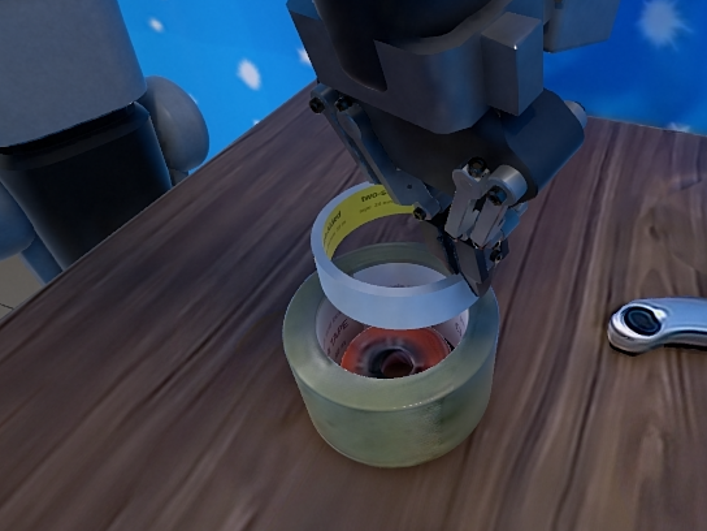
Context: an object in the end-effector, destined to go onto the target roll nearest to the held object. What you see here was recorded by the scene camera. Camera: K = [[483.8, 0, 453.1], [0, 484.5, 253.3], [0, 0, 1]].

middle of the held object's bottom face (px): [406, 260]
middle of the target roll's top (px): [392, 311]
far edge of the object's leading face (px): [400, 207]
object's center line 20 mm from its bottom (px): [404, 233]
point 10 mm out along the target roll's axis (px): [391, 299]
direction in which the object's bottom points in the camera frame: [-0.01, 0.72, 0.69]
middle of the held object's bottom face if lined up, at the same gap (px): [390, 291]
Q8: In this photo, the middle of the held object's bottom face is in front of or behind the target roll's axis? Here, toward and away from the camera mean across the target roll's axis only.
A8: behind
